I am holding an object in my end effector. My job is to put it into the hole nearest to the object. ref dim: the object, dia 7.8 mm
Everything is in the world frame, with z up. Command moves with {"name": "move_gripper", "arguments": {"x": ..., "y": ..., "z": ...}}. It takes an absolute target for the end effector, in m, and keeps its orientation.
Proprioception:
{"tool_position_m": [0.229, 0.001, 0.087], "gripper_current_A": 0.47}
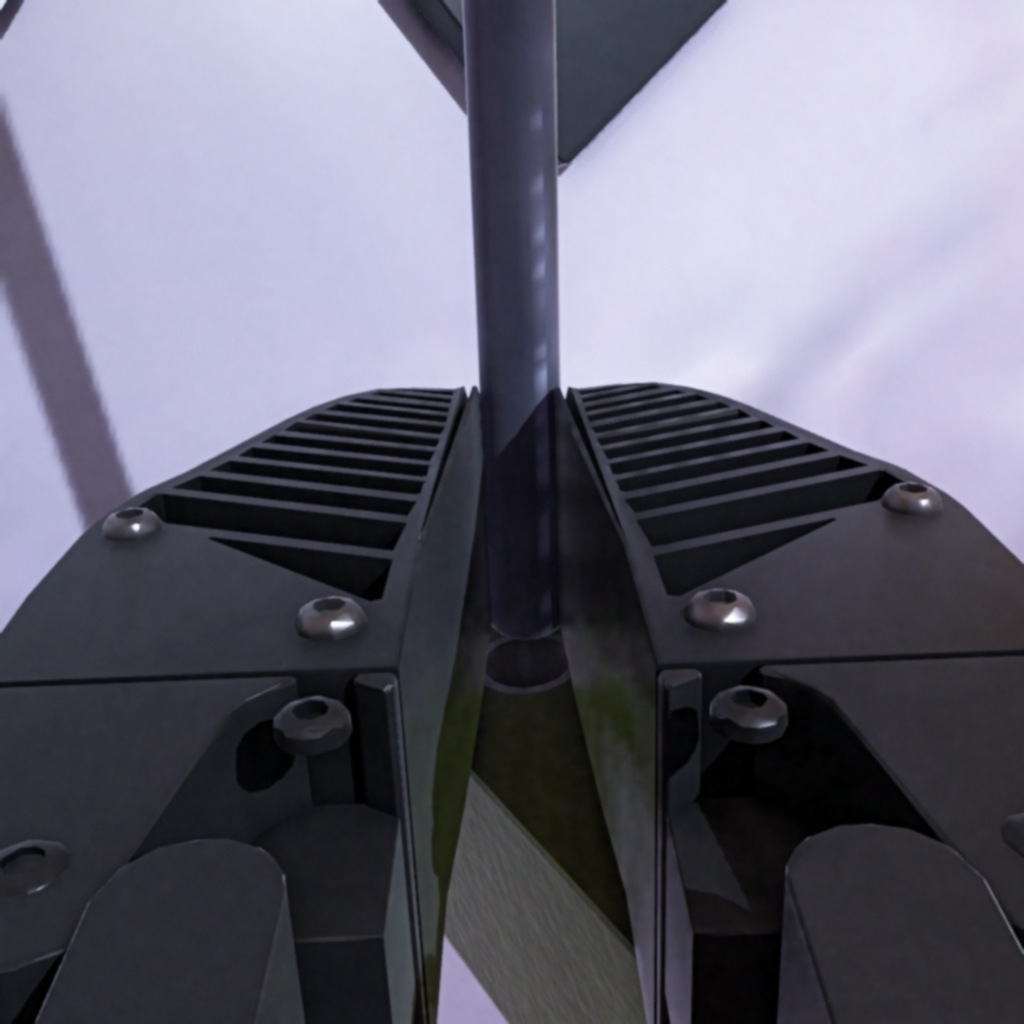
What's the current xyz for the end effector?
[0.229, 0.001, 0.087]
